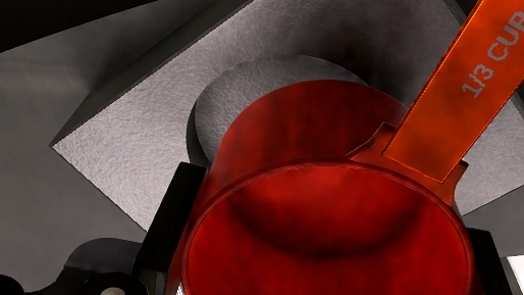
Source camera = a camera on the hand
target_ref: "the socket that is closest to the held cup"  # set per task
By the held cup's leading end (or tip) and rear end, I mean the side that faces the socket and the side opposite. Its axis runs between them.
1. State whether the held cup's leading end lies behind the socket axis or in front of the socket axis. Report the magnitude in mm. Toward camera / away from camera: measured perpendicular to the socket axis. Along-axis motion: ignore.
in front, 4 mm

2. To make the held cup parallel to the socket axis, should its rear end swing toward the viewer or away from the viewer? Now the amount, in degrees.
0°

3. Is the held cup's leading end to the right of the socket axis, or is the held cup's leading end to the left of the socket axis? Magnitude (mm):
right, 11 mm

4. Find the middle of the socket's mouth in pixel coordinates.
(290, 148)

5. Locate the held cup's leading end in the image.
(326, 172)

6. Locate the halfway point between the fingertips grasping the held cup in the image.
(328, 211)

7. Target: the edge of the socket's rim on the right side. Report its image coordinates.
(394, 156)

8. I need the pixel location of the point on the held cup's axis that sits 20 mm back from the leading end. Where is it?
(326, 220)

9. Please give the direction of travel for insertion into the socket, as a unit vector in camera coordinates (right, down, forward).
[0.03, -0.46, 0.89]

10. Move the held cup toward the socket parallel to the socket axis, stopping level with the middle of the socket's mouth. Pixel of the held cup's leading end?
(327, 140)

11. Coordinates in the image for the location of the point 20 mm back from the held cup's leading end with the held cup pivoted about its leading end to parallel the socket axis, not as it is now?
(324, 221)
